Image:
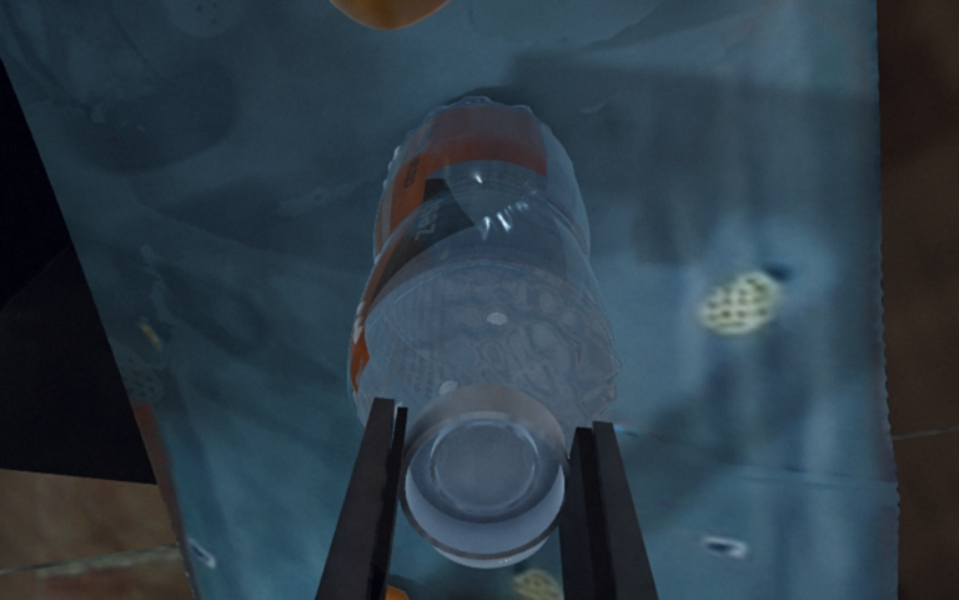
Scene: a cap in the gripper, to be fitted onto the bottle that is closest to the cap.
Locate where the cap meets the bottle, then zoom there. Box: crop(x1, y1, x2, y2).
crop(270, 110, 760, 600)
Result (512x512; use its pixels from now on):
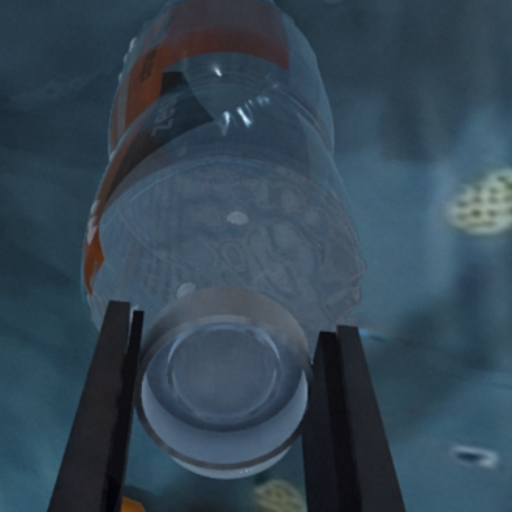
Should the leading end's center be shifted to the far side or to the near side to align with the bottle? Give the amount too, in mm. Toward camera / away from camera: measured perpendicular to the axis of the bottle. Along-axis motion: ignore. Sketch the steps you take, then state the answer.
Leading end at (223, 360), bottle at (227, 424)
Gap along the axis ≈ 5.3 mm
Pushed straight on, it lands at (223, 345)
Its miss has a component of 79.2 px to the near side
Scale that way ≈ 3.9 px/mm
Offset = 79.2 / 3.9 = 20.3 mm
Answer: Far side, 20.3 mm
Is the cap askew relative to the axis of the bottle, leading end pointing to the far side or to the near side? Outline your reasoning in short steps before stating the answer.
Leading end at (223, 360)
10 mm back along its center line: (224, 389)
If it were straight, that would be at (224, 391)
The difference has a component of 2.8 px to the near side
At about 4.29 px/mm, that's 2.8 / 4.29 = 0.7 mm
Its rear end leans asin(0.7 / 10) = 4° that way, so its leading end points to the far side
Answer: Far side
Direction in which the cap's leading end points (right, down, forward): [0.00, -0.37, 0.93]
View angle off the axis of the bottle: 39°
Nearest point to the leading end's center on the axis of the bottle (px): (227, 441)
